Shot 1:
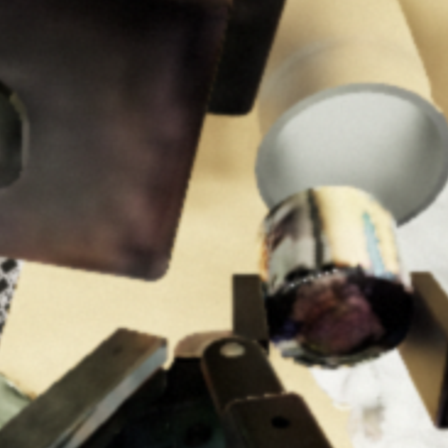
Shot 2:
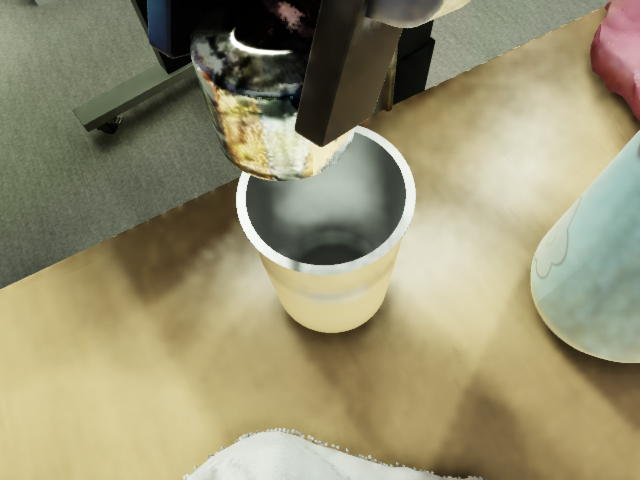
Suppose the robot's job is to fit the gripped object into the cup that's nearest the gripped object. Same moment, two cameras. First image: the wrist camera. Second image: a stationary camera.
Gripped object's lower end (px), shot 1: (325, 240)
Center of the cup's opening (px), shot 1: (353, 168)
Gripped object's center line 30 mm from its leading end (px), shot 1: (337, 324)
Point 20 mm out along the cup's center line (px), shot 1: (361, 215)
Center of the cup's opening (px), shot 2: (325, 192)
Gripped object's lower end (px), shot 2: (285, 125)
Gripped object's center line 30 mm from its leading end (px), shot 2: (275, 28)
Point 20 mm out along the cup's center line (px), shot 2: (322, 154)
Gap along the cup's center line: 27.7 mm
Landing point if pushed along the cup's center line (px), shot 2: (296, 181)
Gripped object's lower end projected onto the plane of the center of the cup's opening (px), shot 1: (317, 175)
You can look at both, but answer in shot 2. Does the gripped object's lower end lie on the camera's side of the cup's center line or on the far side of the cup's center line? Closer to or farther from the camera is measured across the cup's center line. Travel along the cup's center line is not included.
Far side
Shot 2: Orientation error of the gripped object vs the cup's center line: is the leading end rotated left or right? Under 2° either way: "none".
Left
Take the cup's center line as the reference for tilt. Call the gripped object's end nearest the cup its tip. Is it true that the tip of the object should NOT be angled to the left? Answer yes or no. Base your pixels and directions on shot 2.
yes
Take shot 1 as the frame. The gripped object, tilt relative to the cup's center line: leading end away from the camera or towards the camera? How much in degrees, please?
Away, 3°
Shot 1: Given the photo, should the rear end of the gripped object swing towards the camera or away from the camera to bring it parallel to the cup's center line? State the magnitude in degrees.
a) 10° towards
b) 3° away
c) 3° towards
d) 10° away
b
